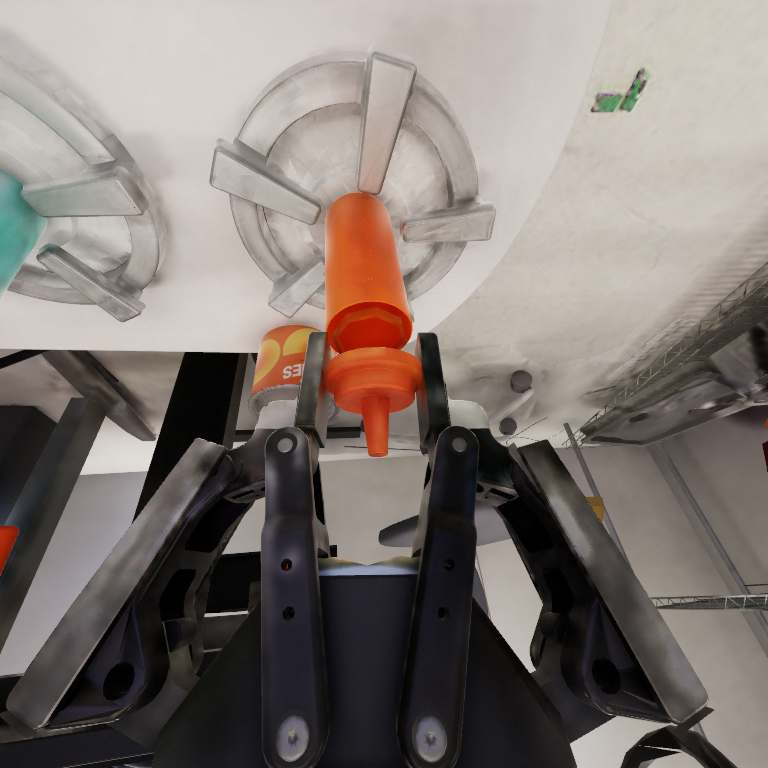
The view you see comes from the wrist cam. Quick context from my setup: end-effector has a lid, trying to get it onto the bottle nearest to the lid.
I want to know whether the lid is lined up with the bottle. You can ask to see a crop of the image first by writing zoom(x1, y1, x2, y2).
zoom(250, 280, 470, 500)
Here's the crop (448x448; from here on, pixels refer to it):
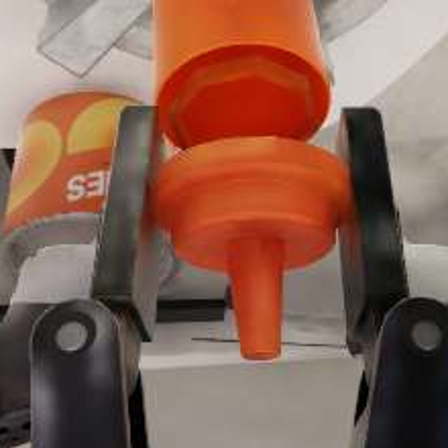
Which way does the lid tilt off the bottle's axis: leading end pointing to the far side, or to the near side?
near side
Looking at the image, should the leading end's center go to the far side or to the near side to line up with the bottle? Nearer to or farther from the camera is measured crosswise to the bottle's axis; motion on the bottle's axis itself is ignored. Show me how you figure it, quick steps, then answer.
Leading end at (252, 185), bottle at (244, 125)
Gap along the axis ≈ 17.1 mm
Pushed straight on, it lands at (246, 113)
Its miss has a component of 11.5 px to the near side
Scale that way ≈ 3.5 px/mm
Offset = 11.5 / 3.5 = 3.3 mm
Answer: far side
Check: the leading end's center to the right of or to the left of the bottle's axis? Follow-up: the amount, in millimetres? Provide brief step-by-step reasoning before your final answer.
Leading end at (252, 185), bottle at (244, 125)
Gap along the axis ≈ 17.1 mm
Pushed straight on, it lands at (246, 113)
Its miss has a component of 2.5 px right
Scale that way ≈ 5.17 px/mm
Offset = 2.5 / 5.17 = 0.5 mm
Answer: 0.5 mm right
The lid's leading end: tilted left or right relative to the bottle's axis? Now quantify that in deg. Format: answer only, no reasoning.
4° right
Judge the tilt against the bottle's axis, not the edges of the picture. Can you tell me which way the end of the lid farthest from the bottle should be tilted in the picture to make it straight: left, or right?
Right
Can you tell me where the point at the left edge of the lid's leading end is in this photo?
(152, 187)
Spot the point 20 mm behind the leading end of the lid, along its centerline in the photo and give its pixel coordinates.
(254, 294)
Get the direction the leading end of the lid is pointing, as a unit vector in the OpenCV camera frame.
[-0.02, -0.92, 0.40]
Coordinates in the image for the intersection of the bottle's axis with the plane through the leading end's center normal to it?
(250, 196)
